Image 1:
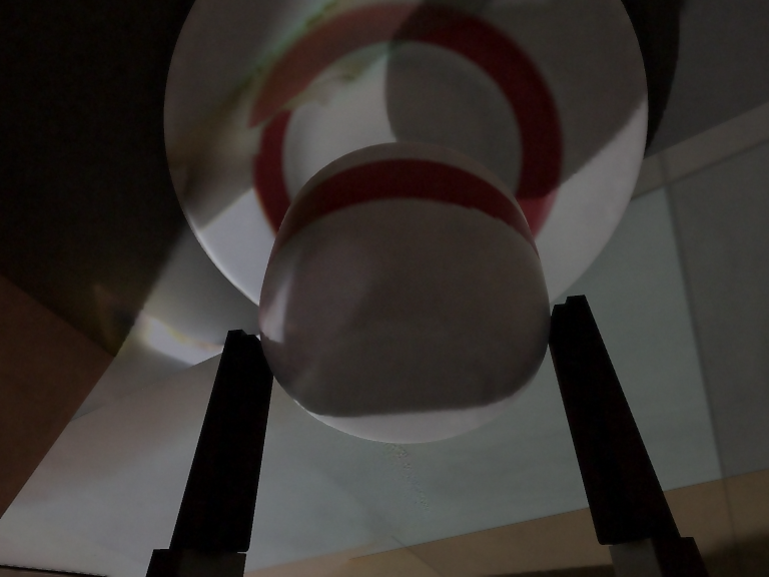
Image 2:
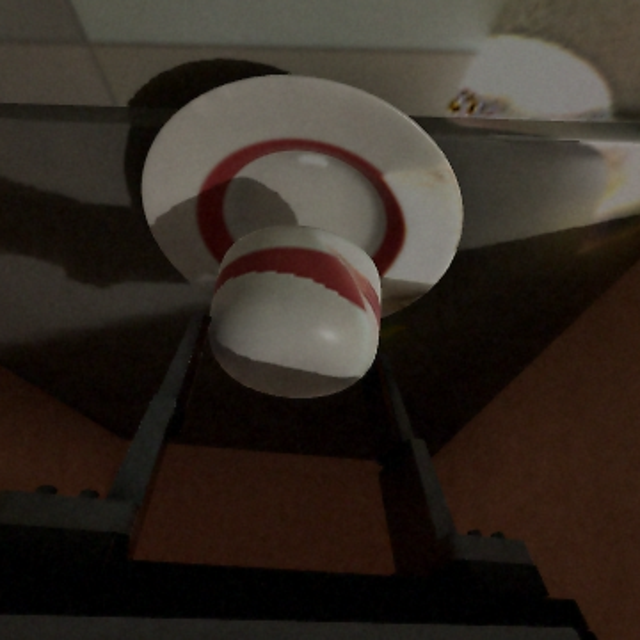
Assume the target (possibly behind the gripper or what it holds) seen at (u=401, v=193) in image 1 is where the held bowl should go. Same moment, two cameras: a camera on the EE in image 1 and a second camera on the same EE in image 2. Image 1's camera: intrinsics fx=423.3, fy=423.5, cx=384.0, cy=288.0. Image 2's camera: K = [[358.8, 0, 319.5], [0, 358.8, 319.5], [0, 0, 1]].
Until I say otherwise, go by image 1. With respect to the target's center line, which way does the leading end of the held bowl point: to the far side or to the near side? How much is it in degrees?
Near side, 1°
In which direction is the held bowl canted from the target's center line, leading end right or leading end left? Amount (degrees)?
Right, 1°
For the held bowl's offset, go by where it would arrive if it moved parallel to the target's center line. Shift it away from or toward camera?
Toward
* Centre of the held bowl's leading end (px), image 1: (402, 261)
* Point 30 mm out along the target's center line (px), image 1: (402, 234)
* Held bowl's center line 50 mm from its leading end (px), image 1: (401, 386)
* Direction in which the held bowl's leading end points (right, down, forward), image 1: [0.04, -0.62, 0.78]
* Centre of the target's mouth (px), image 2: (301, 246)
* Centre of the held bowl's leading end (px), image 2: (300, 284)
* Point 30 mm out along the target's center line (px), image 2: (294, 288)
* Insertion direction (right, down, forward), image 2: [0.08, -0.83, 0.55]
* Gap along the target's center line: 33 mm
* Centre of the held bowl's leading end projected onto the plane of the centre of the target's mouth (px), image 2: (307, 237)
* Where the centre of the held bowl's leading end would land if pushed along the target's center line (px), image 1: (401, 212)
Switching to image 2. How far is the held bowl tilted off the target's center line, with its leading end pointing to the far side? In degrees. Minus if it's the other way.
0
